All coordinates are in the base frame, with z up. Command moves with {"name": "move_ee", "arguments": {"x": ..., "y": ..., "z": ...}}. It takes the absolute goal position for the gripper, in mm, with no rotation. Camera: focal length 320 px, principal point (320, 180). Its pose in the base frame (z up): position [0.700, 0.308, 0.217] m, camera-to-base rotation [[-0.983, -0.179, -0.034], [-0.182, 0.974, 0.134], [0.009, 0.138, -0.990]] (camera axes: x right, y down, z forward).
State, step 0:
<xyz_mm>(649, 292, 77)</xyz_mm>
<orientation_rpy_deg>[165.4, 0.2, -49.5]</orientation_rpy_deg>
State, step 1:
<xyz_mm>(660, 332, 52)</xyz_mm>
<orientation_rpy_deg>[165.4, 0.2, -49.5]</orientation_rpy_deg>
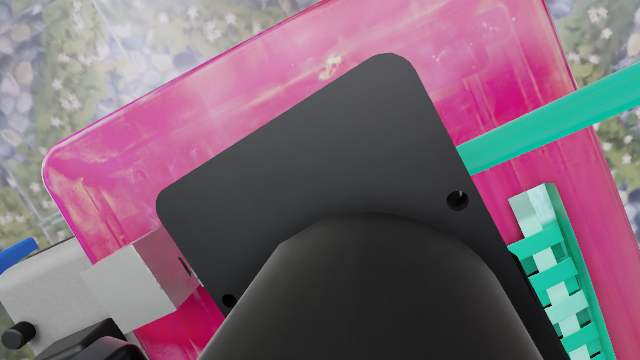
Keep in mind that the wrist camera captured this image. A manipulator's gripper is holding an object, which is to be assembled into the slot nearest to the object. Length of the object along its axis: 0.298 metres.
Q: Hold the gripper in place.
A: {"name": "move_ee", "arguments": {"x": 660, "y": 332, "z": 52}}
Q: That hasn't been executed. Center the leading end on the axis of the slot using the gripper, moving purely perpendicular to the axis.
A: {"name": "move_ee", "arguments": {"x": 666, "y": 324, "z": 48}}
